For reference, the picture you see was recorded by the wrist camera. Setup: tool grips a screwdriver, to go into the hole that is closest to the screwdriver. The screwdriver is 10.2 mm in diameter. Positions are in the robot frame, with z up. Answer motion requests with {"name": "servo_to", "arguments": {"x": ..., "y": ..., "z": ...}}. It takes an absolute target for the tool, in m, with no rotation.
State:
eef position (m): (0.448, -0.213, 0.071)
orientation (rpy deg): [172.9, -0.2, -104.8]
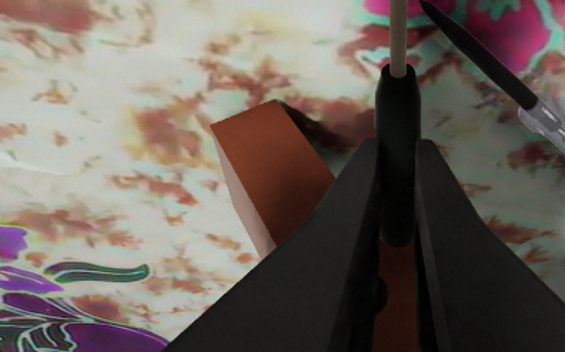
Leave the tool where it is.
{"name": "servo_to", "arguments": {"x": 0.448, "y": -0.213, "z": 0.071}}
